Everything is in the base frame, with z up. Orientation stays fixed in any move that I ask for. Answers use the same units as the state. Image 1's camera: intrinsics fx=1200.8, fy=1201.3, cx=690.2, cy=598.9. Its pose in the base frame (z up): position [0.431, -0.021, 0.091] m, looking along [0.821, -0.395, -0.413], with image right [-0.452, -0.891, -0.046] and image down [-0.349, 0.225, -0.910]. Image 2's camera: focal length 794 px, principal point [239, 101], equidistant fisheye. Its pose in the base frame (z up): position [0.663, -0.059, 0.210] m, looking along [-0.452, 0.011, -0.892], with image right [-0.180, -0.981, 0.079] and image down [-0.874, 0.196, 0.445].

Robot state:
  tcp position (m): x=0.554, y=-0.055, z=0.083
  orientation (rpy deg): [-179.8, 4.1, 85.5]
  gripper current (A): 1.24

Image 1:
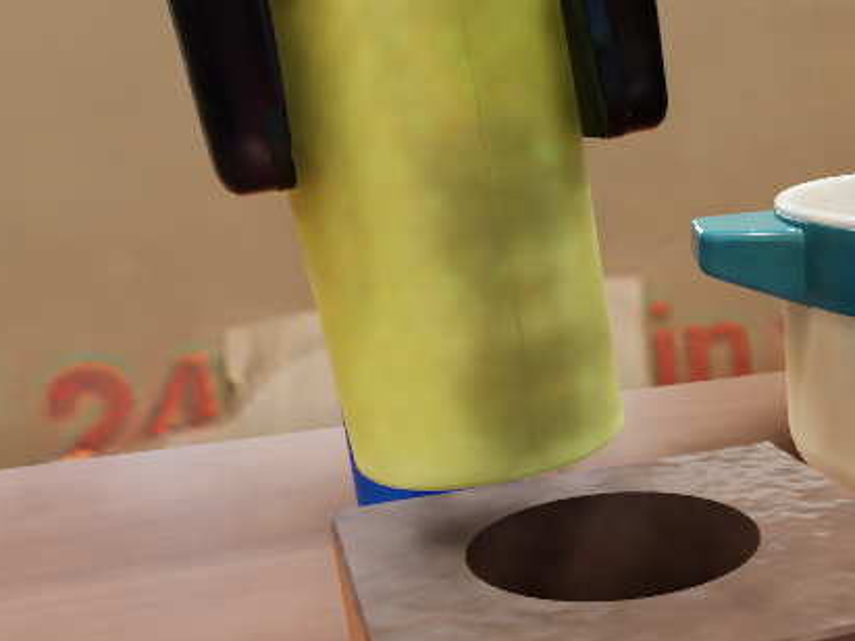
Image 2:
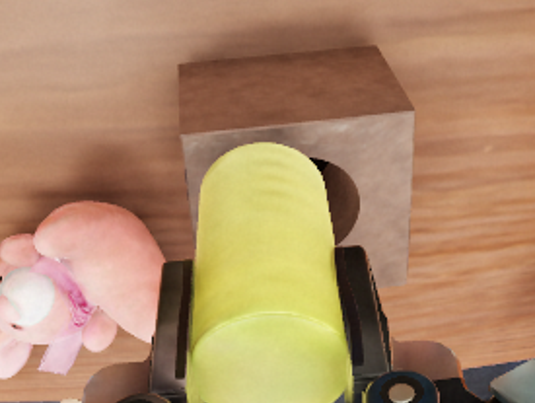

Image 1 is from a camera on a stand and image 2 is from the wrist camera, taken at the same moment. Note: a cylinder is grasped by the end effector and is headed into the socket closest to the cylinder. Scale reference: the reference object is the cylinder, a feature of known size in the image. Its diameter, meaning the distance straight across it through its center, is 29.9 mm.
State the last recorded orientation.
[-179.8, 4.1, 85.5]
